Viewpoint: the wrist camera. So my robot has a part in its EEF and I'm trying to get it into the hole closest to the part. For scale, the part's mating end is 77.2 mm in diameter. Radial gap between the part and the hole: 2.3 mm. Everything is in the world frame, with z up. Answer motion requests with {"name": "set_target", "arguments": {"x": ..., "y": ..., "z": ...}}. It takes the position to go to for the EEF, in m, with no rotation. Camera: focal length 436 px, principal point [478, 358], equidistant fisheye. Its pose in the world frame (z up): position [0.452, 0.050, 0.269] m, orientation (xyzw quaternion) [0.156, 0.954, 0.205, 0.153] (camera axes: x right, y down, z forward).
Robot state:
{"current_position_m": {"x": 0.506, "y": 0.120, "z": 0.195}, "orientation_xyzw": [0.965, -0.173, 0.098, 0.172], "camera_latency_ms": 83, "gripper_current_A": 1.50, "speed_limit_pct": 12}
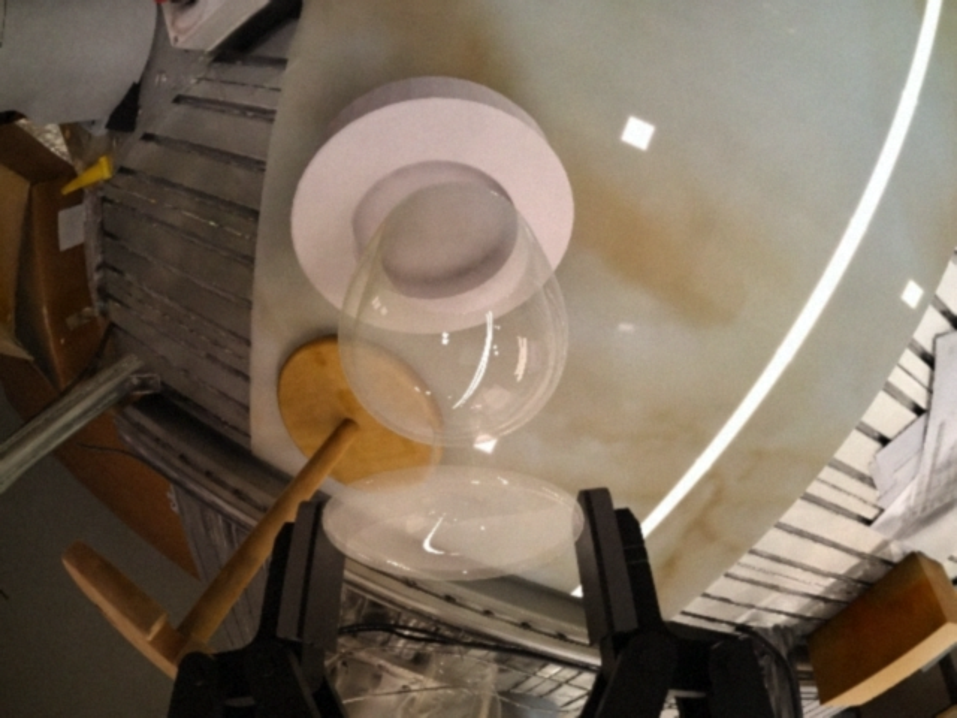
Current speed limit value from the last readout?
12%

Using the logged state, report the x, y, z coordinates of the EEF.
{"x": 0.506, "y": 0.120, "z": 0.195}

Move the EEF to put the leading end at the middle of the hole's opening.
{"name": "set_target", "arguments": {"x": 0.513, "y": 0.110, "z": 0.192}}
